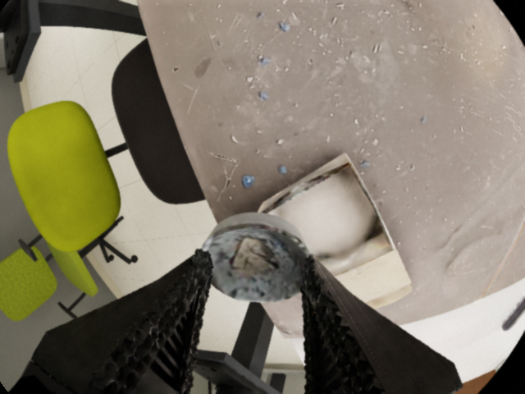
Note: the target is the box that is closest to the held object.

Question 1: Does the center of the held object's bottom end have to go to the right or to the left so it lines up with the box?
Right
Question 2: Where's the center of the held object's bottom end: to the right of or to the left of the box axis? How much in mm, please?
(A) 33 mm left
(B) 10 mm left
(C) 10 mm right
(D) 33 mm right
A
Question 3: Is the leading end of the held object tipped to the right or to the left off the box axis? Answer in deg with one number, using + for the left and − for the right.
11
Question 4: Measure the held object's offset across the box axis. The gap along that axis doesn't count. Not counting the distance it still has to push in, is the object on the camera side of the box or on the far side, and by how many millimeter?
On the far side, 14 mm.
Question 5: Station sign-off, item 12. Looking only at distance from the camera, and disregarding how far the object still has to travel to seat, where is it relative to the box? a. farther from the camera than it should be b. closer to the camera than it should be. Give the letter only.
a
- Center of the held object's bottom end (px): [256, 253]
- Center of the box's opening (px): [328, 237]
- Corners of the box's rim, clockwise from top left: [255, 219], [350, 165], [394, 251], [310, 286]
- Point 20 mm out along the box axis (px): [329, 266]
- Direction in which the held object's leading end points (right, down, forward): [0.04, -0.44, 0.90]
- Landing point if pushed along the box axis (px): [259, 246]
